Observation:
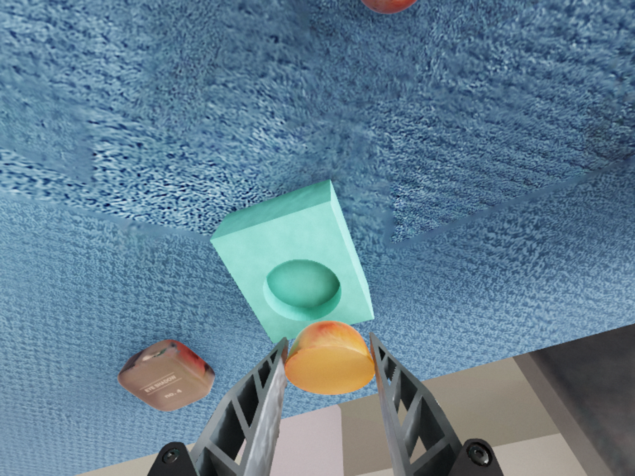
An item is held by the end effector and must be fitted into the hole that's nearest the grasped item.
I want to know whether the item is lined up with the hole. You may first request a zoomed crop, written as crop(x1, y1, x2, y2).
crop(210, 220, 420, 430)
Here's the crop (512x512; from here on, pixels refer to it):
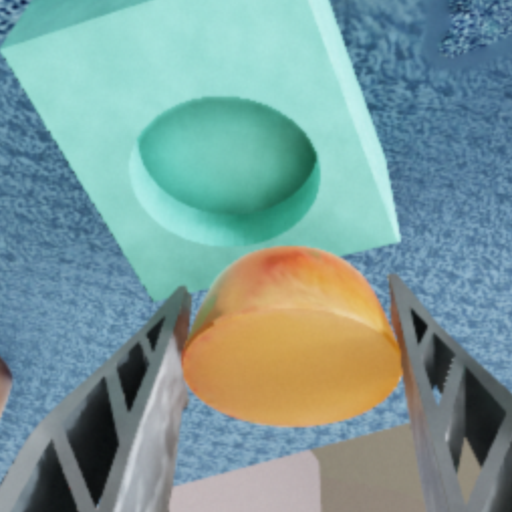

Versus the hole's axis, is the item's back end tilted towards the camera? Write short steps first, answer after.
If it were straight, the item would be seen about 48° from end-on
It's seen about 55° from end-on
Its back end leans 55 - 48 = 7° away from the camera, so its leading end points towards the camera
=> no

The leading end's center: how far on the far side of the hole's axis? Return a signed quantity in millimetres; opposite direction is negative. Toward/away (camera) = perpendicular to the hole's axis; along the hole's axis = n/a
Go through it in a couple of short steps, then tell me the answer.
Leading end at (290, 292), hole at (224, 176)
Gap along the axis ≈ 13.5 mm
Pushed straight in, it lands at (290, 243)
Its miss has a component of 64.4 px away from the camera
Scale that way ≈ 3.69 px/mm
Offset = 64.4 / 3.69 = 17.5 mm
=> 17.5

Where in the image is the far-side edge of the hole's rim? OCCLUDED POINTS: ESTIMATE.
(223, 246)

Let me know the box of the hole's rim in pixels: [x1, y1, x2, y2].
[129, 97, 319, 246]

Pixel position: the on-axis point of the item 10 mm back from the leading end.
(290, 339)

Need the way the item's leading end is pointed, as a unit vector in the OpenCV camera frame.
[0.02, -0.60, 0.80]

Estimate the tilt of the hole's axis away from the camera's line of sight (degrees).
40

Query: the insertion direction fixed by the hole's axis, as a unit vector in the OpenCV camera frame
[0.03, -0.49, 0.87]

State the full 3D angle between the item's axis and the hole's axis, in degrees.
7
